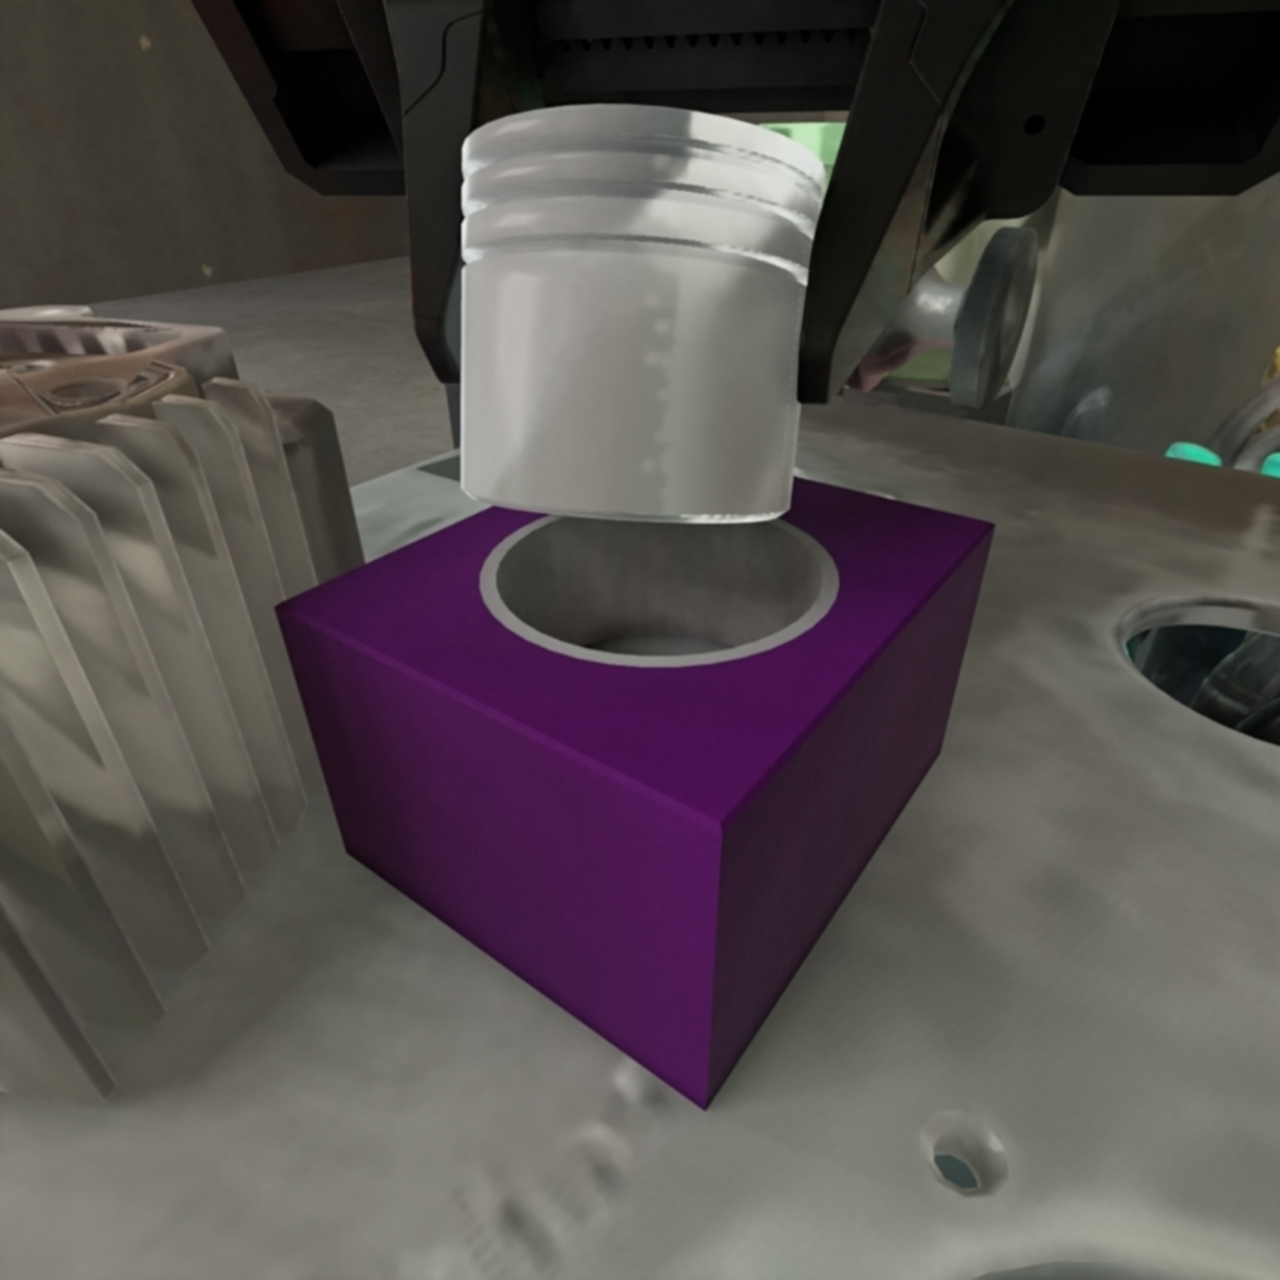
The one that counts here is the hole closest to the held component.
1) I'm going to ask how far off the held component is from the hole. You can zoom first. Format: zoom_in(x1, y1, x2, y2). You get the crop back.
zoom_in(320, 0, 1040, 720)
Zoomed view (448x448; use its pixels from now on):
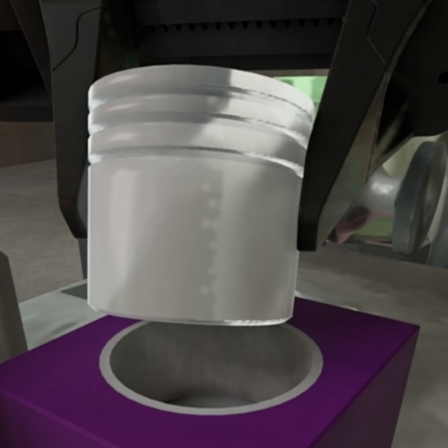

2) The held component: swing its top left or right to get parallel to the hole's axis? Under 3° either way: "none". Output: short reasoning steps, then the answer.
Leading end at [190, 312]
30 mm back along its center line: [198, 167]
If it were straight, that would be at [187, 166]
The difference has a component of 11.1 px right
At about 5.01 px/mm, that's 11.1 / 5.01 = 2.2 mm
Its top leans asin(2.2 / 30) = 4° that way, so its leading end points left
=> left

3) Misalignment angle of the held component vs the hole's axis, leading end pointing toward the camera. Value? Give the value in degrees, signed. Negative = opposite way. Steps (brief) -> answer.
If it were straight, the held component would be seen about 67° from end-on
It's seen about 85° from end-on
Its top leans 85 - 67 = 18° away from the camera, so its leading end points toward the camera
=> 18

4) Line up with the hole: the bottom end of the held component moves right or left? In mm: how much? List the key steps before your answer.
Leading end at [190, 312], hole at [210, 352]
Gap along the axis ≈ 9.0 mm
Pushed straight in, it lands at [191, 349]
Its miss has a component of 19.3 px left
Scale that way ≈ 4.33 px/mm
Offset = 19.3 / 4.33 = 4.5 mm
=> 4.5 mm right
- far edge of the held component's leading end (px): [189, 305]
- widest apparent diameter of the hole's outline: 202 px
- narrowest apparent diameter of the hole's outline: 95 px
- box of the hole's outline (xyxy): [109, 312, 311, 408]
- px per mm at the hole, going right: 4.4
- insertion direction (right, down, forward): [0.01, 0.84, 0.54]
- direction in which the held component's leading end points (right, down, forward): [-0.06, 0.97, 0.25]
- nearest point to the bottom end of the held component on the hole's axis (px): [210, 316]
